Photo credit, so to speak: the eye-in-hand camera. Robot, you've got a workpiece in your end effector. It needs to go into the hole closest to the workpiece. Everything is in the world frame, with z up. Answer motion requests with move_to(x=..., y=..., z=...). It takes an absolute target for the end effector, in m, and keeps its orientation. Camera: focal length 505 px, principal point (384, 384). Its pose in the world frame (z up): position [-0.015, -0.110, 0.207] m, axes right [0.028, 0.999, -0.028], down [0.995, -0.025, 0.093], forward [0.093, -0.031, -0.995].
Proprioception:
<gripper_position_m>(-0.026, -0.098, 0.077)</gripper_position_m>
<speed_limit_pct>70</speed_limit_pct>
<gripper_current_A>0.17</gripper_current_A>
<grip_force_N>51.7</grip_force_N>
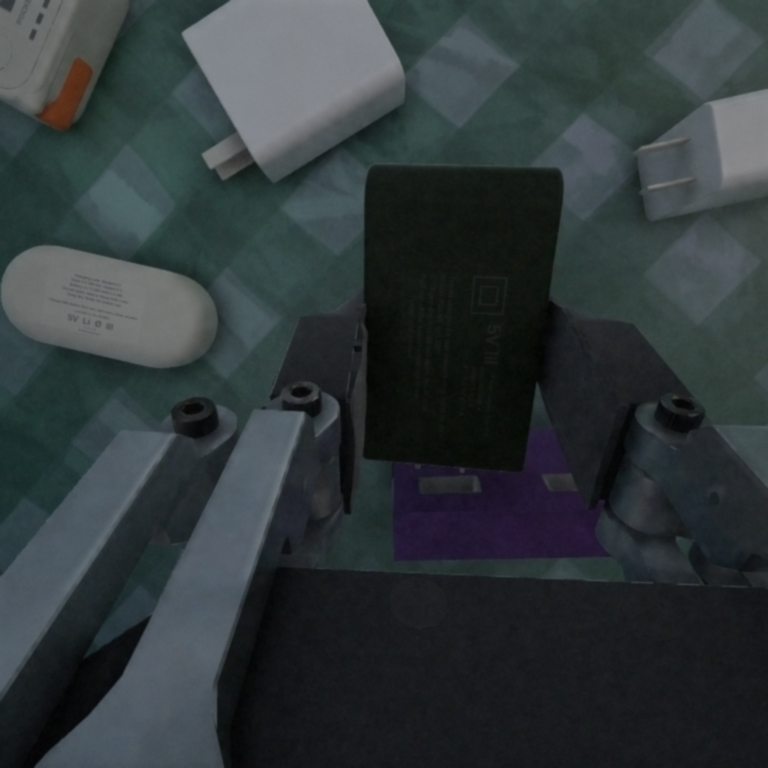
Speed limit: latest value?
70%
